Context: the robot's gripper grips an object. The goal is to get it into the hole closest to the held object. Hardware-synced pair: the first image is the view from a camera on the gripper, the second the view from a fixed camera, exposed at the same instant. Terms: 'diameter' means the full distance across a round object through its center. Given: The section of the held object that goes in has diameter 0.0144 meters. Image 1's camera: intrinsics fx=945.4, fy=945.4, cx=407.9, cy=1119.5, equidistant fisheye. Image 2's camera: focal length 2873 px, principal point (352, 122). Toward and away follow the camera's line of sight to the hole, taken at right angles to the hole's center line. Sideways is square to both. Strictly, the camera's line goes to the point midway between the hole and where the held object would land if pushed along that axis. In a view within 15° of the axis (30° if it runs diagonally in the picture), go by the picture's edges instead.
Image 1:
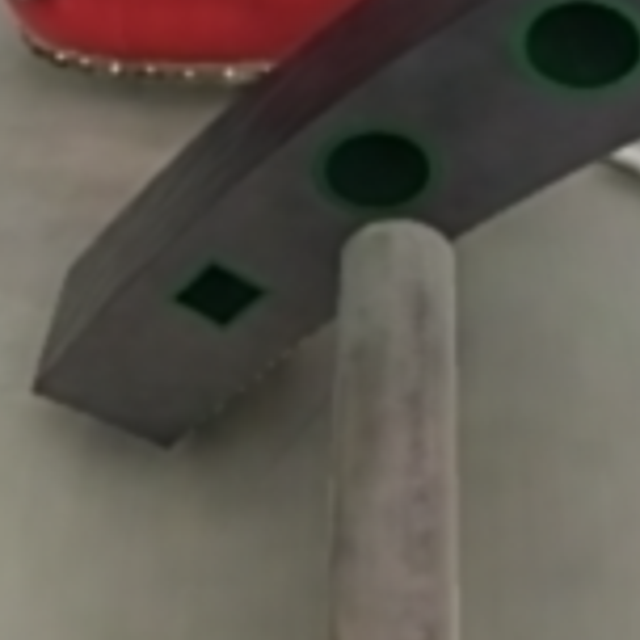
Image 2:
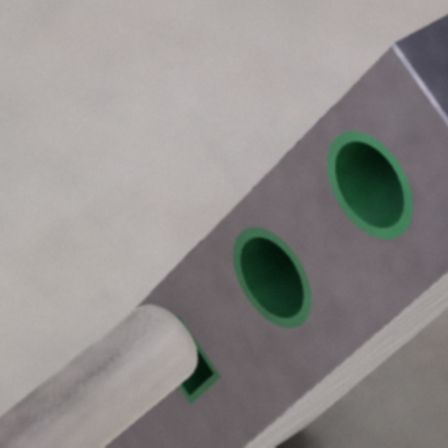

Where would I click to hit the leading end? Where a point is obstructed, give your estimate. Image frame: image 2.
(173, 333)
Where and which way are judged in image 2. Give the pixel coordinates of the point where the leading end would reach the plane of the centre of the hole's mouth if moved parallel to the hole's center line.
(282, 269)
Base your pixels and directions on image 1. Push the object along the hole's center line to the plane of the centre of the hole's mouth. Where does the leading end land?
(398, 158)
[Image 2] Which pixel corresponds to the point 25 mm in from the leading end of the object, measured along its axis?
(65, 421)
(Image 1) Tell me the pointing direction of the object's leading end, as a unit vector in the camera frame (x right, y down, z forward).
[0.01, -0.99, -0.15]
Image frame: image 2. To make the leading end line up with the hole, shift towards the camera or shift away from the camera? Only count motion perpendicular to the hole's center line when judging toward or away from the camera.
Away
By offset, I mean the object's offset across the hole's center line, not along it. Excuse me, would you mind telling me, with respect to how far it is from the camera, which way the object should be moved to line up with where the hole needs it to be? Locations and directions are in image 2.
Farther from the camera
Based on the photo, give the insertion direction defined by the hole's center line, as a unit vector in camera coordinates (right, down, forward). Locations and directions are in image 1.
[0.00, -1.00, 0.02]
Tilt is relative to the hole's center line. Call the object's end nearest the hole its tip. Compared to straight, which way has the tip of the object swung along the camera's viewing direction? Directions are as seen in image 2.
Toward the camera
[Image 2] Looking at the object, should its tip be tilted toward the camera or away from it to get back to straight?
away
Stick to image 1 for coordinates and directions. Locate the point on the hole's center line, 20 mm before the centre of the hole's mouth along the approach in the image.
(375, 237)
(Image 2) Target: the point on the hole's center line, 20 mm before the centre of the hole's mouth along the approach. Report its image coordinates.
(188, 326)
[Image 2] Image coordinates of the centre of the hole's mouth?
(271, 277)
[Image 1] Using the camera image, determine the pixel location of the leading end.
(397, 246)
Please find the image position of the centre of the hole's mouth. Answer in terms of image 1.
(377, 171)
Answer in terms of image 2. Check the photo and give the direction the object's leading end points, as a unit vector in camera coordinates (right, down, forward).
[0.67, -0.53, 0.53]
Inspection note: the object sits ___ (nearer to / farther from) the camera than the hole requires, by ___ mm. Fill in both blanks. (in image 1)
Nearer to, 2.6 mm
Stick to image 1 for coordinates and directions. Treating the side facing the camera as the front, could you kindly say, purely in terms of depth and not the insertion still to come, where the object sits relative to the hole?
In front of it
